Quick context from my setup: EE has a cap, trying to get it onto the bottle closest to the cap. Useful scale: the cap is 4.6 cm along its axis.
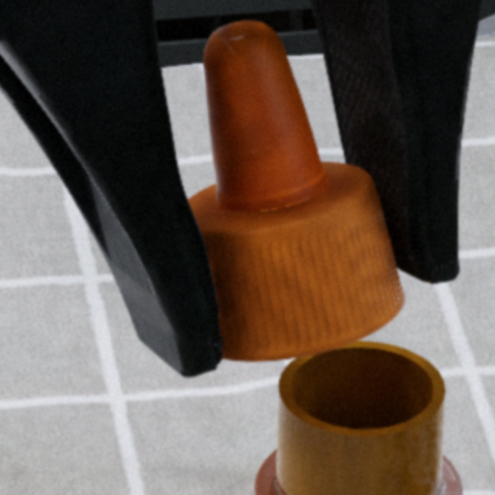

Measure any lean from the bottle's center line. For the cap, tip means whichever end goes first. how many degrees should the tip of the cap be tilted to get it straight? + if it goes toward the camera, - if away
-13.4°
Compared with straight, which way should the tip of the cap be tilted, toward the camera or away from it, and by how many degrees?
Away from the camera, 13.4°
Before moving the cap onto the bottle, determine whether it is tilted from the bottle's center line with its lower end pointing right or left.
Right
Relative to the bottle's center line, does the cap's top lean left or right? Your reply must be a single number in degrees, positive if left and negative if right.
12.4
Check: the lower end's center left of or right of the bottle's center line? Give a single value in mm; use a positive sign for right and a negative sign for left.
-9
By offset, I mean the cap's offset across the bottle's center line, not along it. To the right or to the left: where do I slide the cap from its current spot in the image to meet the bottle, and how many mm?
To the right, 9 mm
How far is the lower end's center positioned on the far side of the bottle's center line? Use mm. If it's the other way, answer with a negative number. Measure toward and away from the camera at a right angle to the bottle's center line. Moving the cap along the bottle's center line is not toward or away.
-4
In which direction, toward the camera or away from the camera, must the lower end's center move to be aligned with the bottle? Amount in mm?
Away, 4 mm
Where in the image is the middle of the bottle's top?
[362, 387]
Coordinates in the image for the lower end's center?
[300, 320]
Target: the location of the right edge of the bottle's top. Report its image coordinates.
[446, 389]
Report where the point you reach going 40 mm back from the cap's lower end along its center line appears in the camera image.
[246, 63]
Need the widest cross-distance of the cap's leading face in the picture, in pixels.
217 px
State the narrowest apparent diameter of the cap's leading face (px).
73 px
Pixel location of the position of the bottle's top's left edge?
[277, 385]
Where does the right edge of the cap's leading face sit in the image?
[406, 301]
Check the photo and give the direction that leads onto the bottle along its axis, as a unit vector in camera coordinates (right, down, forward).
[-0.06, 0.84, 0.55]
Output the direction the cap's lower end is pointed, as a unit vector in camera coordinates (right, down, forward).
[0.17, 0.92, 0.34]
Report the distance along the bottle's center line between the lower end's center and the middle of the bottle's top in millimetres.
15 mm
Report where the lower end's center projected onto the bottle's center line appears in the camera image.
[365, 306]
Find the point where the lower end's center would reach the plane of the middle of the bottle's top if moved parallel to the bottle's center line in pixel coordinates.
[298, 401]
